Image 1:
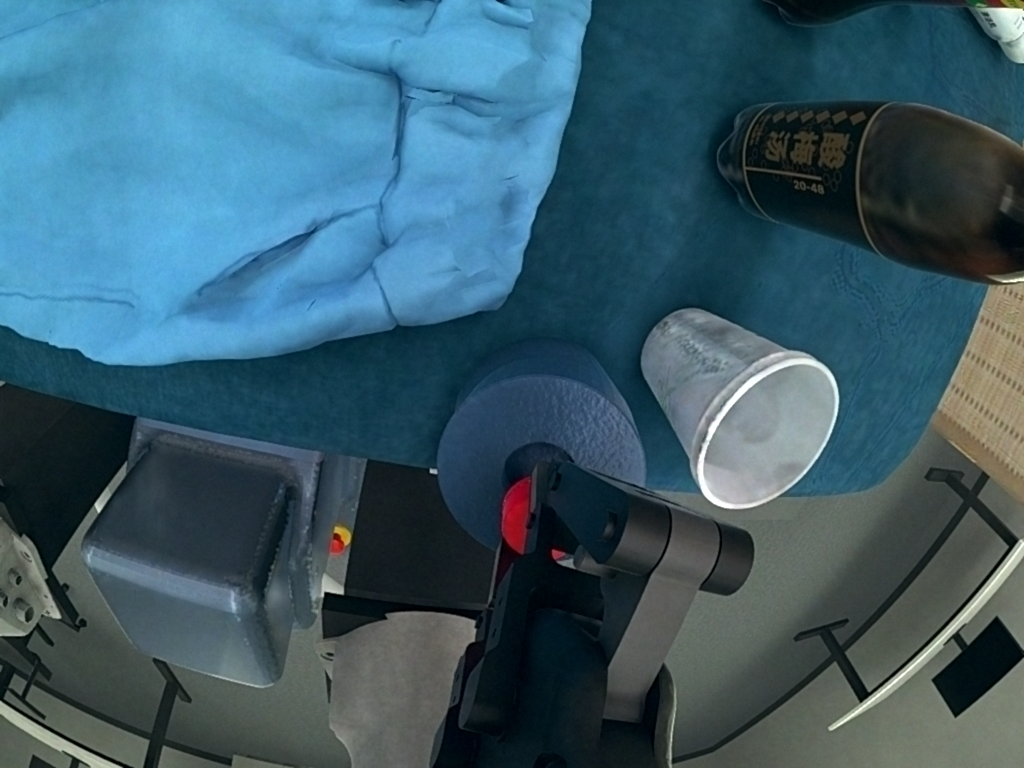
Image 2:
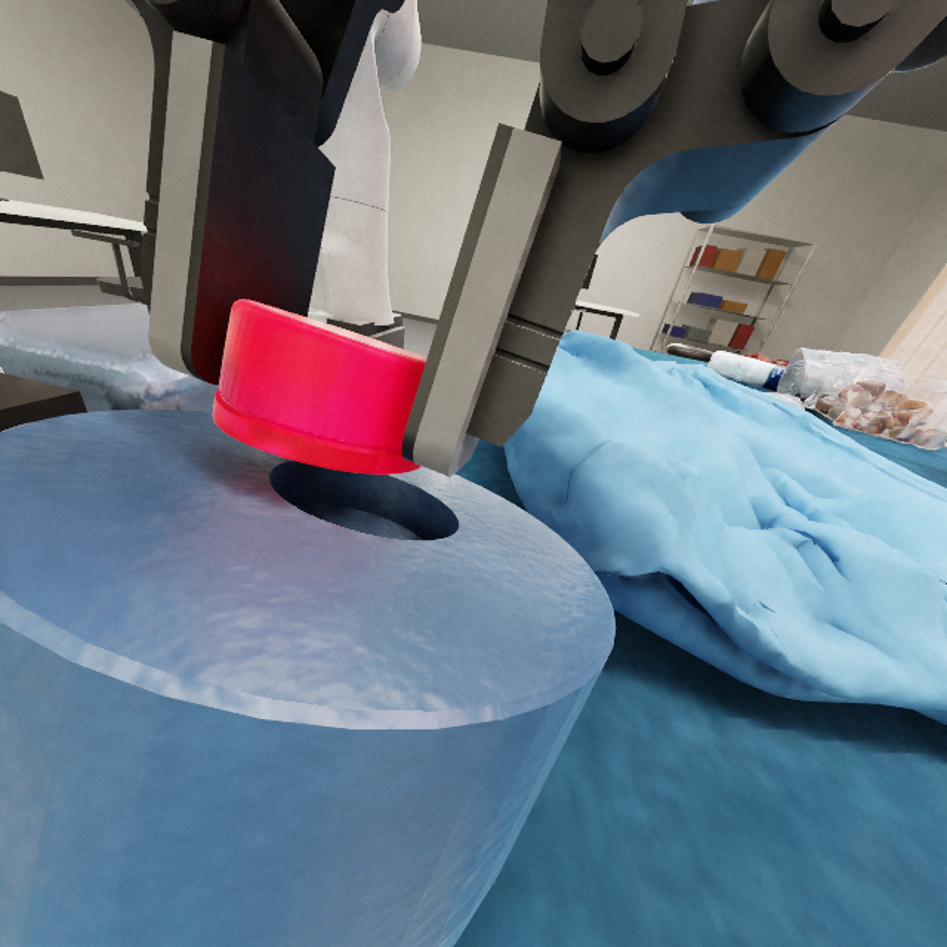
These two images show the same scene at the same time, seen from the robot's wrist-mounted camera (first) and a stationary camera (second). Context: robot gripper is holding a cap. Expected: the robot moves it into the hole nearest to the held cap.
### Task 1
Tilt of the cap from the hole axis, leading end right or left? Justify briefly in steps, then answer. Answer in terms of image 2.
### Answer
Leading end at (330, 434)
10 mm back along its center line: (344, 374)
If it were straight, that would be at (348, 375)
The difference has a component of 3.0 px left
At about 6.91 px/mm, that's 3.0 / 6.91 = 0.4 mm
Its rear end leans asin(0.4 / 10) = 2° that way, so its leading end points right
Answer: Right
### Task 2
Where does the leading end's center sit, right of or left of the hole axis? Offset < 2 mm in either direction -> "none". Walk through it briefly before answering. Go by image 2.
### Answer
Leading end at (330, 434), hole at (371, 494)
Gap along the axis ≈ 8.5 mm
Pushed straight in, it lands at (316, 482)
Its miss has a component of 56.1 px left
Scale that way ≈ 6.1 px/mm
Offset = 56.1 / 6.1 = 9.2 mm
Answer: Left
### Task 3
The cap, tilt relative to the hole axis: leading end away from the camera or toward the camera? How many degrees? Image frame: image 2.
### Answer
Away, 5°
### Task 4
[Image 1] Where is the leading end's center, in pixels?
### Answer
(541, 508)
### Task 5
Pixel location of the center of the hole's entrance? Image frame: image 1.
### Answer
(539, 478)
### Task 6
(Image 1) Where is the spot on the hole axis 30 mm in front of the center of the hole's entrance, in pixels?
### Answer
(532, 516)
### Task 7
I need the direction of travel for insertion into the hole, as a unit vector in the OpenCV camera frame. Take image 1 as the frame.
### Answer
[0.14, -0.26, 0.96]
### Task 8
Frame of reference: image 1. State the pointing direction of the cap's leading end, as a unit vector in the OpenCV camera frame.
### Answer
[0.05, -0.30, 0.95]
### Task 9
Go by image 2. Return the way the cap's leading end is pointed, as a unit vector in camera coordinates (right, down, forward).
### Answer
[-0.32, 0.90, 0.28]
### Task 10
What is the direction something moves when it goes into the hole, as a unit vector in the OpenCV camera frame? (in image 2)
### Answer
[-0.35, 0.92, 0.19]
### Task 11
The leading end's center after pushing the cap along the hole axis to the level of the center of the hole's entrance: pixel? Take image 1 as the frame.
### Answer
(543, 497)
